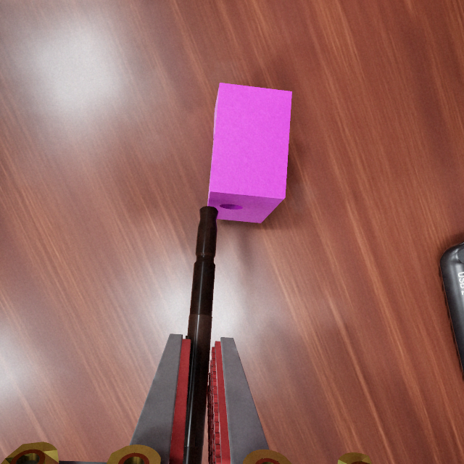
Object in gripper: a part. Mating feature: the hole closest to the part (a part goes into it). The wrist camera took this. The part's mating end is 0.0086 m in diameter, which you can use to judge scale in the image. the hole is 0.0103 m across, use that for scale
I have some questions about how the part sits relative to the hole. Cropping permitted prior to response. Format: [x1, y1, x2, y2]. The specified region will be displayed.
[160, 180, 260, 280]
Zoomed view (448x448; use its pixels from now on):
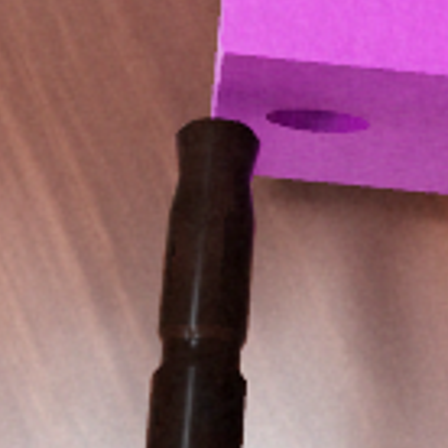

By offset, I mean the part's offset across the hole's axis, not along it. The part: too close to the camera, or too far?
Too close

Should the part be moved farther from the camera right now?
Yes

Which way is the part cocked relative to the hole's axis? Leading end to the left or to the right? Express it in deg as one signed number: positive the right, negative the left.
-1

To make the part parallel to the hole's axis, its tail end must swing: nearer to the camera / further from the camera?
further

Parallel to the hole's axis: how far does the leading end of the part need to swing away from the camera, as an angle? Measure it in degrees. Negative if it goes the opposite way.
-11

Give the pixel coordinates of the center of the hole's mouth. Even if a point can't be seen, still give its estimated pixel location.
(317, 121)

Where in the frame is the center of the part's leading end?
(218, 132)

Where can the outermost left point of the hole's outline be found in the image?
(265, 116)

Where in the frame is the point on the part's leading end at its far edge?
(218, 148)

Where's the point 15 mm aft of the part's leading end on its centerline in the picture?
(206, 284)

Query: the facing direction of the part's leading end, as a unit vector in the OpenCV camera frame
[0.05, -0.94, 0.33]

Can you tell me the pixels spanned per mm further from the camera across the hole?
2.2

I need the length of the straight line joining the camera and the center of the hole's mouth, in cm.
17.4 cm

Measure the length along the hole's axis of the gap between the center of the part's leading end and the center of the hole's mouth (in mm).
3

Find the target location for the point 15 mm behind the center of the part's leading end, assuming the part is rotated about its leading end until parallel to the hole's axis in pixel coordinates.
(203, 290)

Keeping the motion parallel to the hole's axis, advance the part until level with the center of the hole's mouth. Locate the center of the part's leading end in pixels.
(221, 96)
